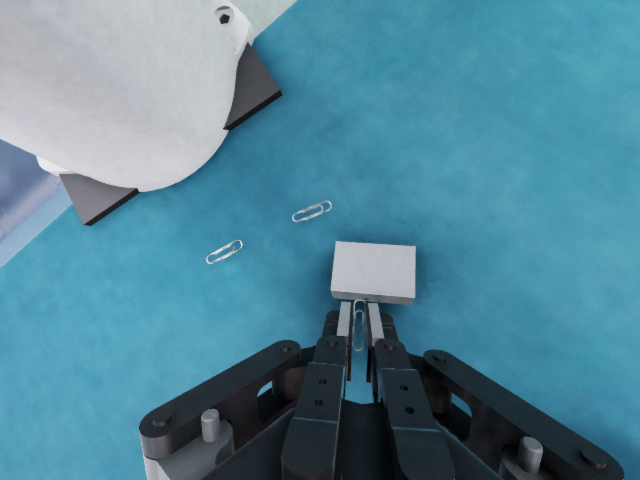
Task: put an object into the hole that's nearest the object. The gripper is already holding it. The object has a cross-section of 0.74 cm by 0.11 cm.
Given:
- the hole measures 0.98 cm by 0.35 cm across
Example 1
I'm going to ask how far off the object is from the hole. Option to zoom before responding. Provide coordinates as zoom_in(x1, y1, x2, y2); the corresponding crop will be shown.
zoom_in(300, 290, 400, 390)
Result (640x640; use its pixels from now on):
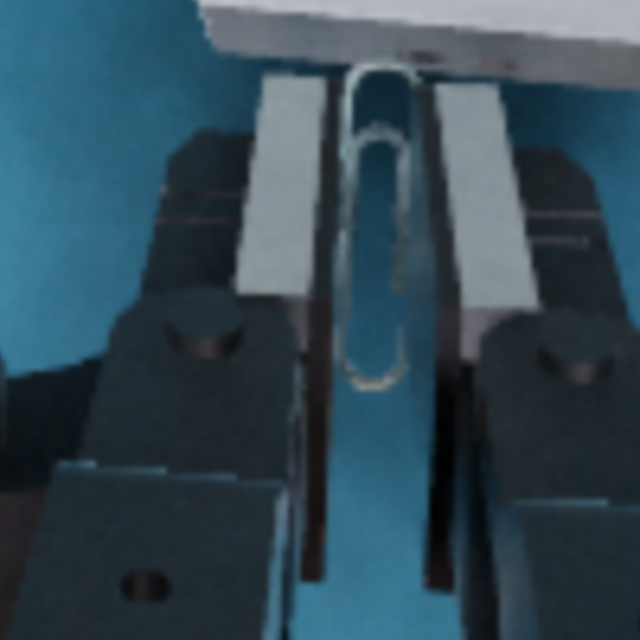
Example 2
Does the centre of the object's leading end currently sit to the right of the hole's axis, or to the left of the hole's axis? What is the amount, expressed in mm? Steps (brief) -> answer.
Leading end at (386, 57), hole at (457, 60)
Gap along the axis ≈ 1.4 mm
Pushed straight in, it lands at (387, 41)
Its miss has a component of 71.7 px to the left
Scale that way ≈ 11.29 px/mm
Offset = 71.7 / 11.29 = 6.4 mm
Final answer: Left, 6.4 mm
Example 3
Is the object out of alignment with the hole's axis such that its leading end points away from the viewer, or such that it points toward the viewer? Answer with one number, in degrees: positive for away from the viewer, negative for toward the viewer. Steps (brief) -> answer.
If it were straight, the object would be seen about 77° from end-on
It's seen about 80° from end-on
Its tail end leans 80 - 77 = 3° away from the viewer, so its leading end points toward the viewer
Final answer: -3
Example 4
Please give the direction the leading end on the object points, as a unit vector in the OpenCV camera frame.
[0.11, -0.94, 0.33]
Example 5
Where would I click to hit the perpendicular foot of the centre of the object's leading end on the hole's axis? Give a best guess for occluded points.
(457, 76)
